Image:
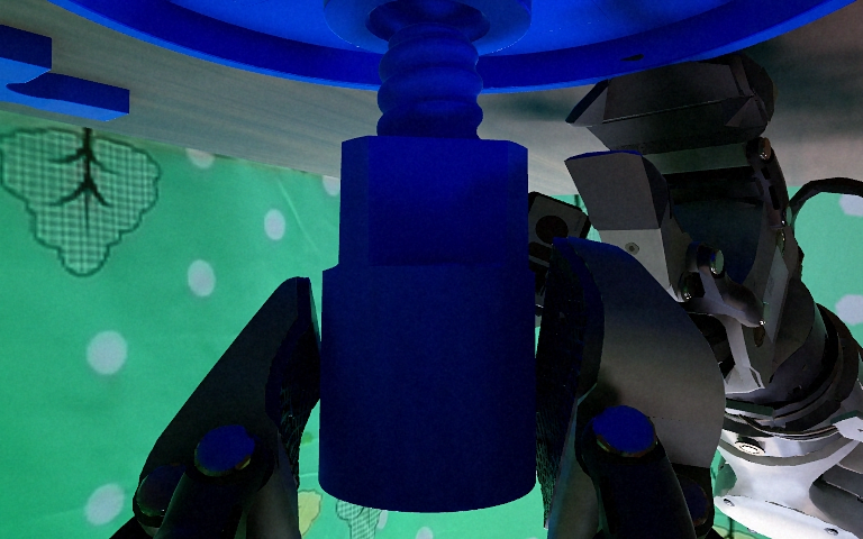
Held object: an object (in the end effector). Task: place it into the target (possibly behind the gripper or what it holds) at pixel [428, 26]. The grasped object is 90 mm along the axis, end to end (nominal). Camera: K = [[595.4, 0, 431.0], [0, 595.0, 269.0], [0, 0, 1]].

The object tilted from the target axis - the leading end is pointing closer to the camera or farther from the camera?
Farther
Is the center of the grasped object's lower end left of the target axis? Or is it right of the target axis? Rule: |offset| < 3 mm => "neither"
neither
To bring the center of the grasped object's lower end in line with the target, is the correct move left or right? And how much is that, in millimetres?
Left, 0.4 mm
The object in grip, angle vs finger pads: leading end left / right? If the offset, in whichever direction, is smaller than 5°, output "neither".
neither
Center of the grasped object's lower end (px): (430, 40)
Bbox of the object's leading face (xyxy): [388, 20, 471, 57]
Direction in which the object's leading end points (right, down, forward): [0.01, -1.00, 0.07]
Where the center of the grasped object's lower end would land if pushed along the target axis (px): (430, 25)
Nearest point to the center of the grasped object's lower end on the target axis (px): (428, 41)
